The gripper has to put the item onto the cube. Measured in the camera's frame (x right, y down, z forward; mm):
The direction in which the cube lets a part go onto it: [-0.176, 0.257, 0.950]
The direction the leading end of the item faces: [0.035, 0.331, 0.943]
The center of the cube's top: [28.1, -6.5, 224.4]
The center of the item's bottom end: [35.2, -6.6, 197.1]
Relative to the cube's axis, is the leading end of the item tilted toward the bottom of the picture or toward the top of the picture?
Down
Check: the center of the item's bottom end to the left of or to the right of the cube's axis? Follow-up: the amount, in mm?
2.4 mm right
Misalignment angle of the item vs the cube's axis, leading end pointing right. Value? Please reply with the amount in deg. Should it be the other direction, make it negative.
+12
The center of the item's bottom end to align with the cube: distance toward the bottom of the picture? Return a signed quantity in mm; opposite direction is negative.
-7.0
